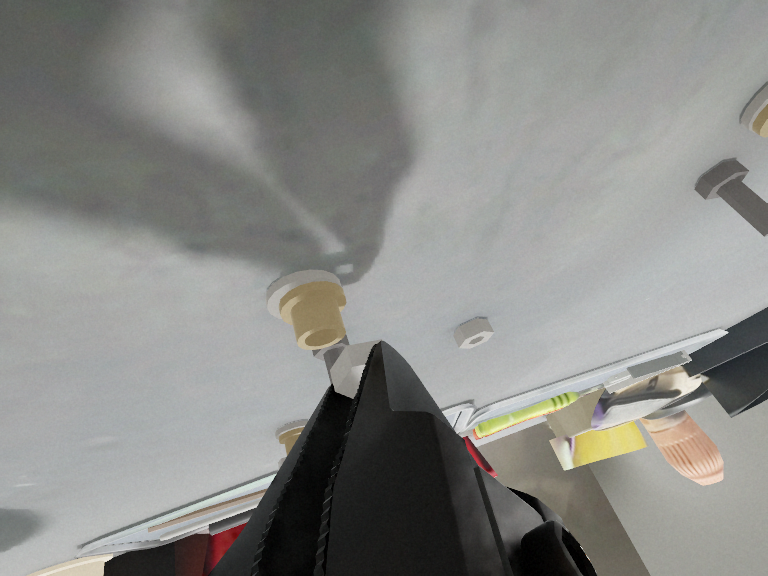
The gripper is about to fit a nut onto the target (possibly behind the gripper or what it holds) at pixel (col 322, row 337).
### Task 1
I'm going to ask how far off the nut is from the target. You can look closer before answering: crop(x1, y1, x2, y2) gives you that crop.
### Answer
crop(260, 260, 460, 460)
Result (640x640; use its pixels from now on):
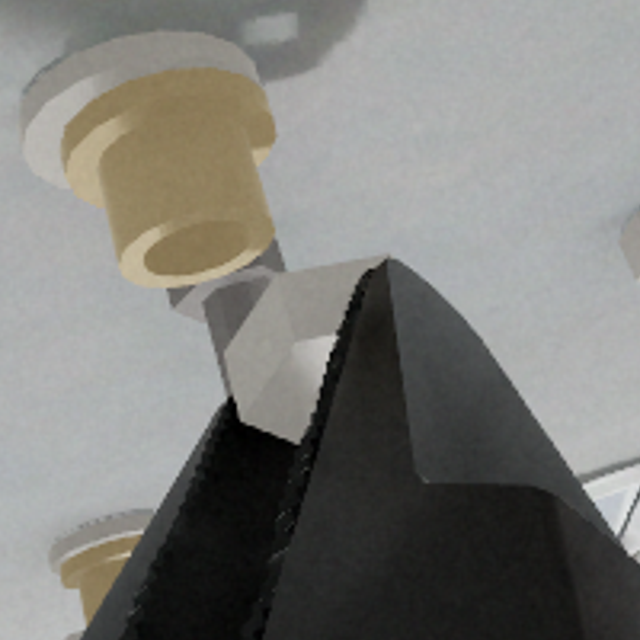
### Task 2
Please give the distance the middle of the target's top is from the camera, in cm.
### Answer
7.7 cm
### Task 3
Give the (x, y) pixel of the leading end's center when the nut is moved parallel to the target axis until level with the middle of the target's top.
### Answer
(294, 207)
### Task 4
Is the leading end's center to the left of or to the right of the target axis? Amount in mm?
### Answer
Right, 6 mm
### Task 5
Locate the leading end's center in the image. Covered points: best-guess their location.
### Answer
(333, 331)
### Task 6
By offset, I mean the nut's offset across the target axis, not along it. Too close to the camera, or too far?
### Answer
Too close.
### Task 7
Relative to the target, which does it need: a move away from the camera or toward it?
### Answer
away
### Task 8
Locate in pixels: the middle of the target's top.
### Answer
(198, 249)
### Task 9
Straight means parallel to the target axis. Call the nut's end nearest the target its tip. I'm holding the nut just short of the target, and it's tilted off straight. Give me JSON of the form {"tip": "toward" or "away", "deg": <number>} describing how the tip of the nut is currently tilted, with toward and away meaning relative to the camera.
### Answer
{"tip": "away", "deg": 19}
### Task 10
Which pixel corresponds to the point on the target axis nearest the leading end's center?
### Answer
(232, 374)
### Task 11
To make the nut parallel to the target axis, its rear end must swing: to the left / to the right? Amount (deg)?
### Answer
Right, 1°
